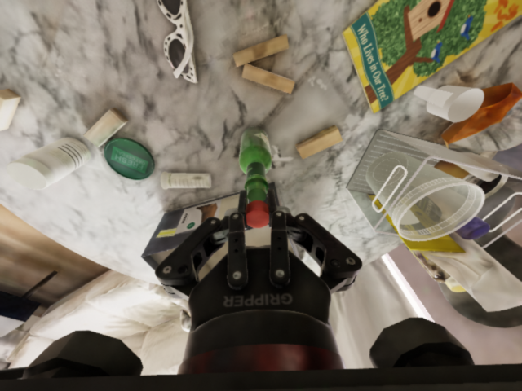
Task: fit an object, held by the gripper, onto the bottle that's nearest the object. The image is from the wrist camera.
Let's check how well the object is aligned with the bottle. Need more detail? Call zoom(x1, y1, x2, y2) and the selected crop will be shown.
zoom(220, 150, 320, 250)
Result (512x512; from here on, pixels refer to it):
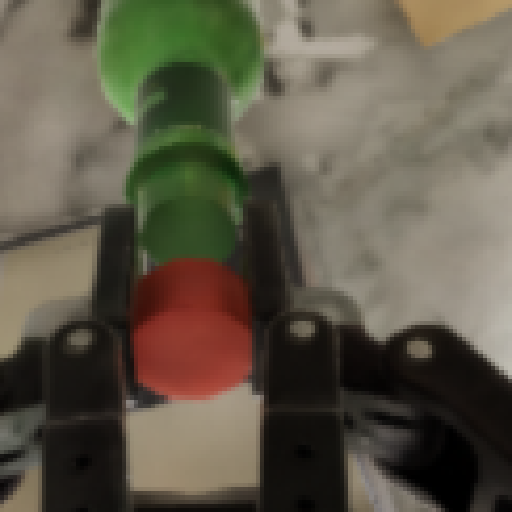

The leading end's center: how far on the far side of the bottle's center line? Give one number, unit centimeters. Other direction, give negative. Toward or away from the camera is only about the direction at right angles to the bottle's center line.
+0.1

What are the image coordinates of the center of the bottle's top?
x=188, y=236

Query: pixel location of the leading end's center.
x=192, y=306

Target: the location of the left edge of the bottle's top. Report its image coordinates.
x=139, y=237

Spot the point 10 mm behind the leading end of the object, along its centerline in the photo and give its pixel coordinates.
x=193, y=339

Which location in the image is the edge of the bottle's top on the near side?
x=187, y=196

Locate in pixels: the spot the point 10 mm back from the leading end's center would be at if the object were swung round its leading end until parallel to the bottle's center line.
x=193, y=341

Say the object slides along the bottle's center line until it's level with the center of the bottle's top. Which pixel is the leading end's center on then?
x=190, y=238
